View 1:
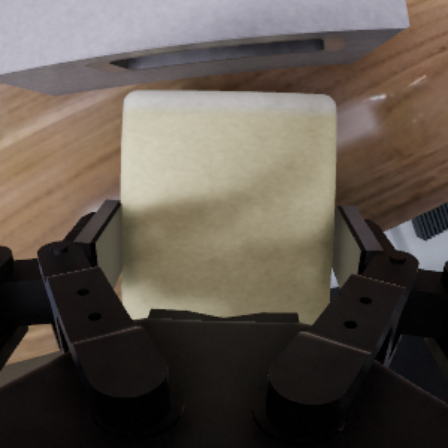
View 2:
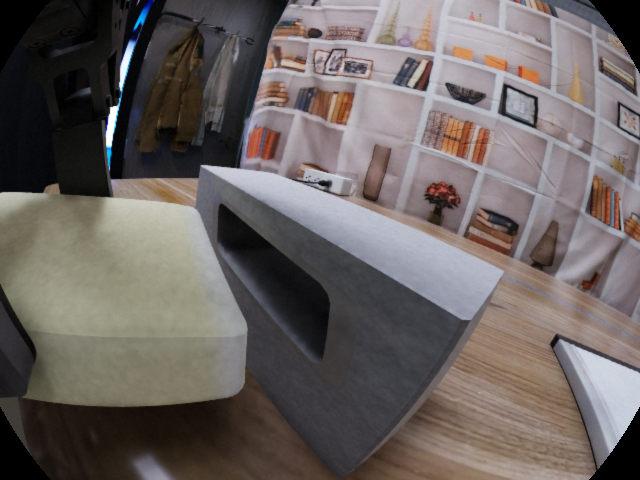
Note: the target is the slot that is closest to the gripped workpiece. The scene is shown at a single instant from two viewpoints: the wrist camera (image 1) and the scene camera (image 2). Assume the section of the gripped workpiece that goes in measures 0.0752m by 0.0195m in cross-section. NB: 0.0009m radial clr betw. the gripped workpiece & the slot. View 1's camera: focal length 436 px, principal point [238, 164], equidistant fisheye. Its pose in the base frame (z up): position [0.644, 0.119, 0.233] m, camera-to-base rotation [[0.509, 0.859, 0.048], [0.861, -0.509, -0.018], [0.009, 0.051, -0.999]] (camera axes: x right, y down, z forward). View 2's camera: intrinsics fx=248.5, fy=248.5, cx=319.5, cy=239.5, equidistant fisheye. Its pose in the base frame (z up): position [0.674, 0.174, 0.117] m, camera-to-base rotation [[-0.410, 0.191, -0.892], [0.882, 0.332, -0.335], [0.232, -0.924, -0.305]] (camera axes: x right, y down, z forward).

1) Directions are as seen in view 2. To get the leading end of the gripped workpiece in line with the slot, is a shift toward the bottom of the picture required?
no
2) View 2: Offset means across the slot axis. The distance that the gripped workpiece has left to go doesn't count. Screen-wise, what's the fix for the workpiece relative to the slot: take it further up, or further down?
Take it further up on the screen.
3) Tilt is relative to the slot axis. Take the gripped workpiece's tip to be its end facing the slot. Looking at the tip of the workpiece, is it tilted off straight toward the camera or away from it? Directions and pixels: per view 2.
Toward
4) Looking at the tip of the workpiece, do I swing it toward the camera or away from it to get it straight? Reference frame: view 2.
Away
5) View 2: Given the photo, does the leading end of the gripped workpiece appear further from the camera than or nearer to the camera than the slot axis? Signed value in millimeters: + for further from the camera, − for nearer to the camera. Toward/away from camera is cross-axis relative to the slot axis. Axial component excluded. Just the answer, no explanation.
-3.0
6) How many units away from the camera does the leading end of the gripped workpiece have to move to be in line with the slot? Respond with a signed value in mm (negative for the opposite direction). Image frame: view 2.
3.0
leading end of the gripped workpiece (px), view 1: [234, 93]
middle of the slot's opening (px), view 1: [221, 53]
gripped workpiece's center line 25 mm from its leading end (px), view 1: [232, 165]
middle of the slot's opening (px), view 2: [252, 262]
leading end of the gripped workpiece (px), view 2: [212, 270]
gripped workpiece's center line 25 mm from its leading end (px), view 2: [127, 265]
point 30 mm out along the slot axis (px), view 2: [159, 270]
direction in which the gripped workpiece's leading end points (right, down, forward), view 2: [0.80, 0.08, 0.60]
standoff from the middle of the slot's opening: 14.7 mm
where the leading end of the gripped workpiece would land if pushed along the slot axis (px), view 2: [256, 265]
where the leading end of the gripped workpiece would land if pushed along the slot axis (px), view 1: [230, 52]
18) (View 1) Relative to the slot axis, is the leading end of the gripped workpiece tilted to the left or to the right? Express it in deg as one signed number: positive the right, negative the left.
7
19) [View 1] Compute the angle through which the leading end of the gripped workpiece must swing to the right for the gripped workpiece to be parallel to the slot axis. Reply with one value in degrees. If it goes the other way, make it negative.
-7
